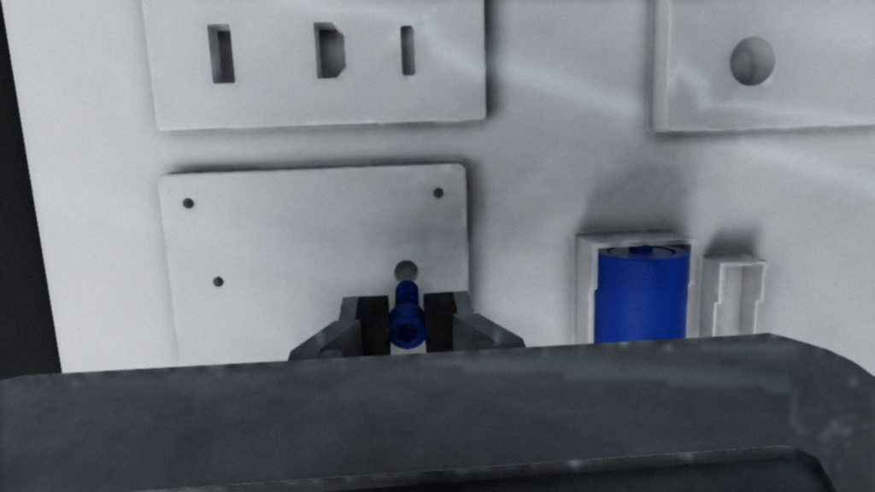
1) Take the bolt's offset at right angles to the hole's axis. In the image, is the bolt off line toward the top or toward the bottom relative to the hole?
Toward the bottom

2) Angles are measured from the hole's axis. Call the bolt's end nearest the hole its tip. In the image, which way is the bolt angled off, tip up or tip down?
Tip up

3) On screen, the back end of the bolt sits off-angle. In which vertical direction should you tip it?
Up
